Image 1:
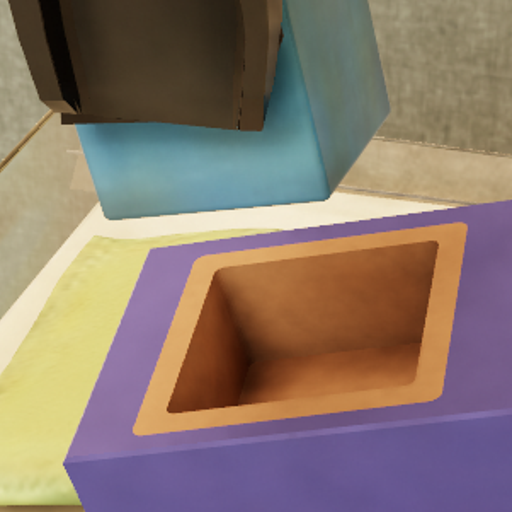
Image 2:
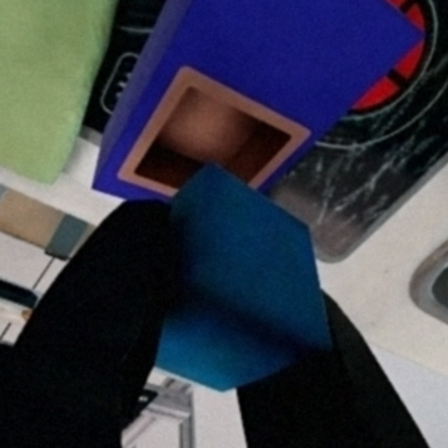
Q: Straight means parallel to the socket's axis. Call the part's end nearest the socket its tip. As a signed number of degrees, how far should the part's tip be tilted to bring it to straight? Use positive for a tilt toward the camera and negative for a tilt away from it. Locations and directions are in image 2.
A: +6°

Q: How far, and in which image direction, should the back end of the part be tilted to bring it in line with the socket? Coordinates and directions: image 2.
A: 8° to the right

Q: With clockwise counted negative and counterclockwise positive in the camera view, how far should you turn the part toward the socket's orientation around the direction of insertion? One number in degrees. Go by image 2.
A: +6°

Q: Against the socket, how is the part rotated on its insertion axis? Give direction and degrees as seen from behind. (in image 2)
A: Clockwise 6°
